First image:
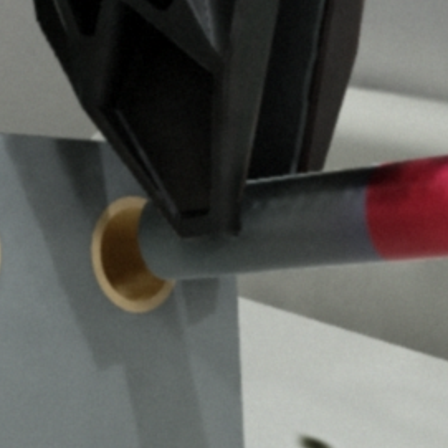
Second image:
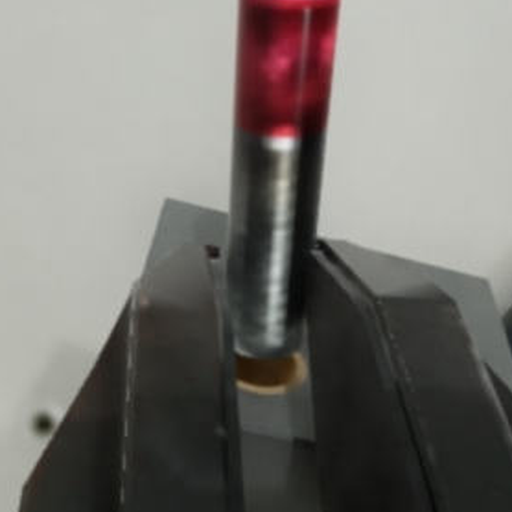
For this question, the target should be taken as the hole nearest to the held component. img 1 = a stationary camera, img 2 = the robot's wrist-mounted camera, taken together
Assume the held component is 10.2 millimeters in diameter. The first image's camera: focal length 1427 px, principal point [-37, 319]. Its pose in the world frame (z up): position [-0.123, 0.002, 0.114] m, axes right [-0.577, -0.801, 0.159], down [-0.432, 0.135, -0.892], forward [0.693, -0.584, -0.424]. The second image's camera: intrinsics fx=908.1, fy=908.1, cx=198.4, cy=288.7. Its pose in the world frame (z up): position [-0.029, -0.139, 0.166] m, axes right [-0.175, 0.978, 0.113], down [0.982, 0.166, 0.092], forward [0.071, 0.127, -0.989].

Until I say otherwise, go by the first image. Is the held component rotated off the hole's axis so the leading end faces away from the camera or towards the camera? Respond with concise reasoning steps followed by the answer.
If it were straight, the held component would be seen about 43° from end-on
It's seen about 55° from end-on
Its tail end leans 55 - 43 = 12° away from the camera, so its leading end points towards the camera
Final answer: towards
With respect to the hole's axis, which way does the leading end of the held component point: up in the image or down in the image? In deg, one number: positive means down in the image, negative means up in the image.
-1
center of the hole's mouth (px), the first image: [136, 254]
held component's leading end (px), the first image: [159, 237]
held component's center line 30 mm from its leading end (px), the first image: [398, 211]
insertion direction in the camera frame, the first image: [-0.57, 0.05, 0.82]
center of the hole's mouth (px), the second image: [254, 358]
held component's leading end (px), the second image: [264, 339]
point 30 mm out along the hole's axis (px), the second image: [324, 149]
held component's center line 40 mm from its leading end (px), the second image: [287, 16]
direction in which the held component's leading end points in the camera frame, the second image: [-0.02, 0.85, 0.53]
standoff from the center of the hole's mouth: 4.3 mm
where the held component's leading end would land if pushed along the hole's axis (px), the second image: [255, 366]
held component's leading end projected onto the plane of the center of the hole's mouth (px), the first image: [134, 240]
